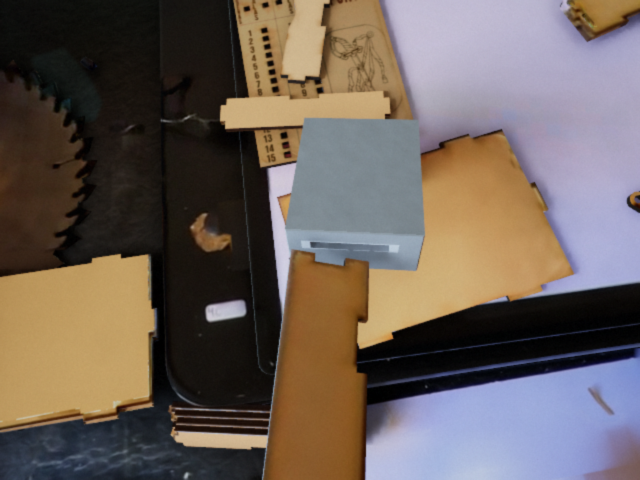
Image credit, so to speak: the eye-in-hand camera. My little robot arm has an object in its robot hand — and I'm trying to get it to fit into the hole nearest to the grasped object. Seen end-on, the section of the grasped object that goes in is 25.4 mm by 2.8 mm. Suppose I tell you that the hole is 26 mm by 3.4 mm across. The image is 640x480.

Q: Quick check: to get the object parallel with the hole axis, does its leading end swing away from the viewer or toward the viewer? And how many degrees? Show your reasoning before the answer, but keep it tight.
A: If it were straight, the object would be seen about 56° from end-on
It's seen about 60° from end-on
Its back end leans 60 - 56 = 4° away from the viewer, so its leading end points toward the viewer
Answer: Away, 4°

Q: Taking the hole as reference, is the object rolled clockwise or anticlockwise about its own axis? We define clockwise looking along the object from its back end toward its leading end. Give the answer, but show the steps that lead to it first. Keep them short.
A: Across its leading end, its midline runs from (290, 251) to (367, 263)
Matched to the hole, that would run from (290, 255) to (369, 258)
So it's rolled about 14° clockwise
Answer: Clockwise

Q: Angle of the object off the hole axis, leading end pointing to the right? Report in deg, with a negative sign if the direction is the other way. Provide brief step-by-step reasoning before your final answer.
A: Leading end at (329, 257)
50 mm back along its center line: (318, 422)
If it were straight, that would be at (314, 418)
The difference has a component of 3.8 px to the right
At about 3.86 px/mm, that's 3.8 / 3.86 = 1.0 mm
Its back end leans asin(1.0 / 50) = 1° that way, so its leading end points to the left
Answer: -1

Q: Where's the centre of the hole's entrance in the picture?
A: (349, 246)

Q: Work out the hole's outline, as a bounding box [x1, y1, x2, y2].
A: [309, 241, 389, 251]

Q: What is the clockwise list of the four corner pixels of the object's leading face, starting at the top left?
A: (291, 249), (369, 261), (366, 265), (290, 253)

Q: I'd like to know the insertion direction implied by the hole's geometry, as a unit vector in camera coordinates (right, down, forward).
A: [0.09, -0.80, 0.59]

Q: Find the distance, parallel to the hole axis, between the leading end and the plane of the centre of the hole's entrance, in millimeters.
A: 5.4 mm

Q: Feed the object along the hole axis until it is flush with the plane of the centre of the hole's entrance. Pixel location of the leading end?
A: (331, 243)

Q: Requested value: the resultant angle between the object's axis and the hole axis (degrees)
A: 5°
